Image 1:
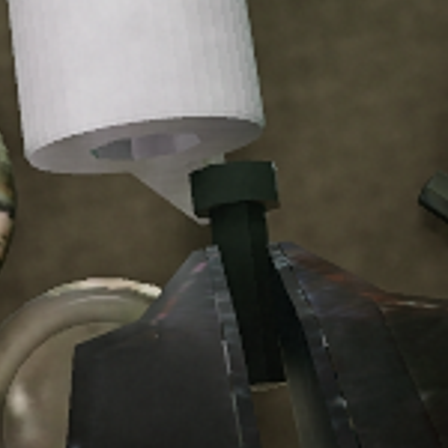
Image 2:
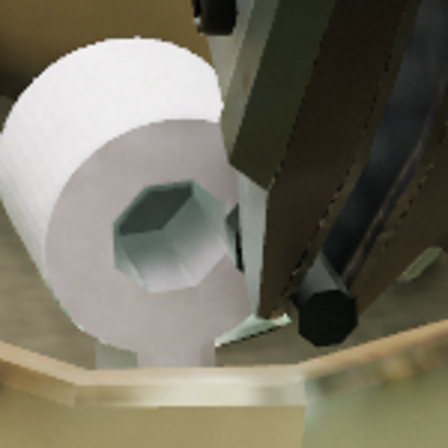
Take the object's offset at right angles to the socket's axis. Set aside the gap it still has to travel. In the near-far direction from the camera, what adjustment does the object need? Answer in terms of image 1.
Move it farther from the camera.
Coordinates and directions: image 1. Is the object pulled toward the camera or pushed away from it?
pulled
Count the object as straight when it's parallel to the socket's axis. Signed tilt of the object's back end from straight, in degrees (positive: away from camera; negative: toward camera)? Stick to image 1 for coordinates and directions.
-2°
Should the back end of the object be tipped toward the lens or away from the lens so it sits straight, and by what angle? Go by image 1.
Away from the lens, 2°
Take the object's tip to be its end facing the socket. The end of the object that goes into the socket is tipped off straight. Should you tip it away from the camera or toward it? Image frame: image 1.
toward
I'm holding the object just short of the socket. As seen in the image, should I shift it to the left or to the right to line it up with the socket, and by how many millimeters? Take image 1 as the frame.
To the left, 8 mm
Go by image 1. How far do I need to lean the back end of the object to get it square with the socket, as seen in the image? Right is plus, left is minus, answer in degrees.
2°
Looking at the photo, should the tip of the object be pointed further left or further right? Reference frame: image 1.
It should be pointed further left.
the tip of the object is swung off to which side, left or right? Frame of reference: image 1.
right
